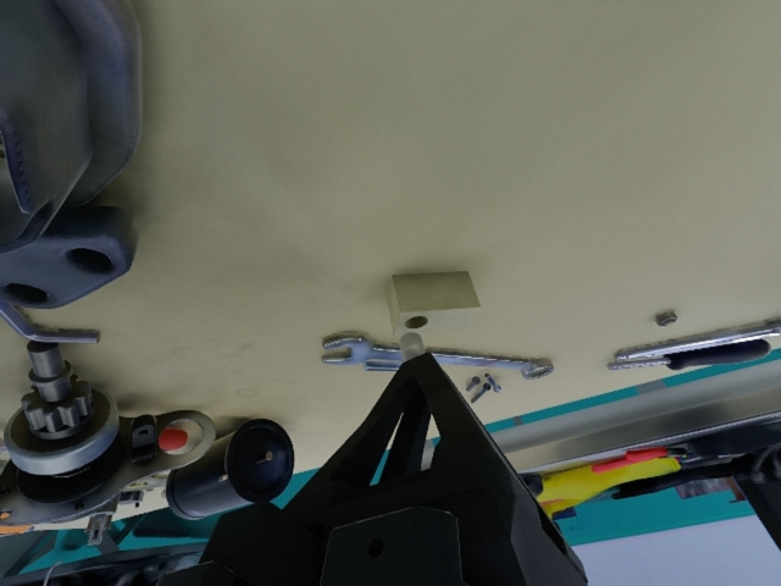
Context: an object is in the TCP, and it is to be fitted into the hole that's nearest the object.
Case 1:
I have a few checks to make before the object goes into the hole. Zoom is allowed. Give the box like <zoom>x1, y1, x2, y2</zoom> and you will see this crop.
<zoom>330, 280, 460, 410</zoom>
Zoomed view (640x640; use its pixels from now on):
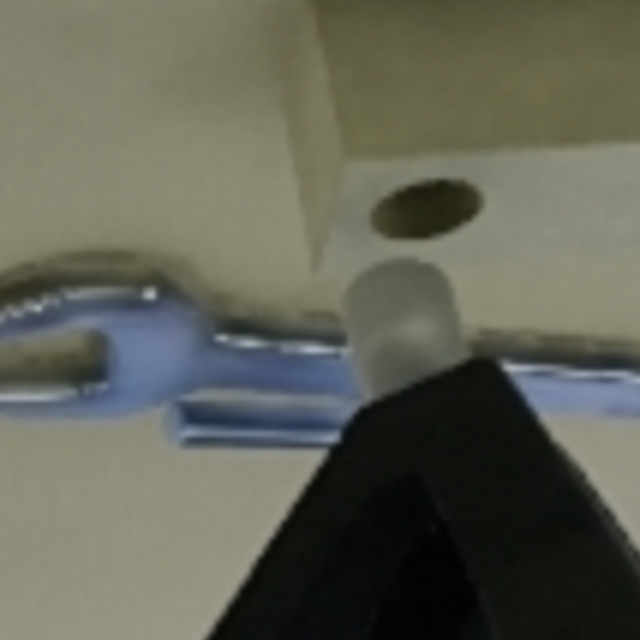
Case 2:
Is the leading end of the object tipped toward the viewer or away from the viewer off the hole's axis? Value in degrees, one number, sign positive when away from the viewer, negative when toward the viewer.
21
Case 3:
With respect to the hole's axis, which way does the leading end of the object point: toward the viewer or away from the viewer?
away
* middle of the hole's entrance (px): (426,211)
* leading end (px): (397,300)
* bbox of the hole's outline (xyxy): [368, 179, 483, 241]
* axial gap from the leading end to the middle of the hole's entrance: 9.1 mm
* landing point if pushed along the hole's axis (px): (380,221)
